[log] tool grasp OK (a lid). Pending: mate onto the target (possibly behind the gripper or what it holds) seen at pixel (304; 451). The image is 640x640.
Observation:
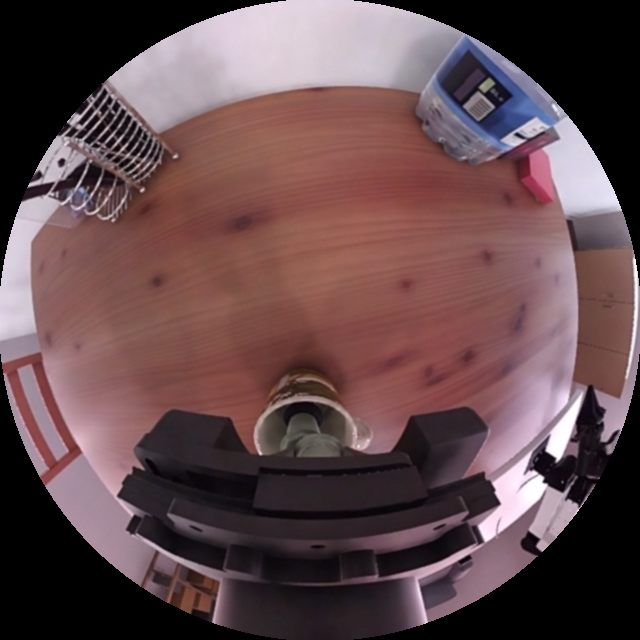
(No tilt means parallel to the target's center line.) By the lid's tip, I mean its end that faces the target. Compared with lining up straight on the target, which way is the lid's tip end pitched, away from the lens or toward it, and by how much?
Away from the lens, 9°
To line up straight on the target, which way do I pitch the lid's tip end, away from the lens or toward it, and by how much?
Toward the lens, 9°
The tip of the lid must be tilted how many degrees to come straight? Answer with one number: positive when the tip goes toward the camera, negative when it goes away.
+9°
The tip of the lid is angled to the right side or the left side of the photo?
It is angled to the right side.
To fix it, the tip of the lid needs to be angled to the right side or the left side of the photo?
It needs to be angled to the left side.
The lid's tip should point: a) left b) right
a
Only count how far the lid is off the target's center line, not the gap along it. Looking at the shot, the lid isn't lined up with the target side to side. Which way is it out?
Right
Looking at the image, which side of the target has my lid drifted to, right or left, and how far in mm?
Right, 10.3 mm
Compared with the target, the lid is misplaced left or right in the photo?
Right
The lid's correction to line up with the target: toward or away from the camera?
Away
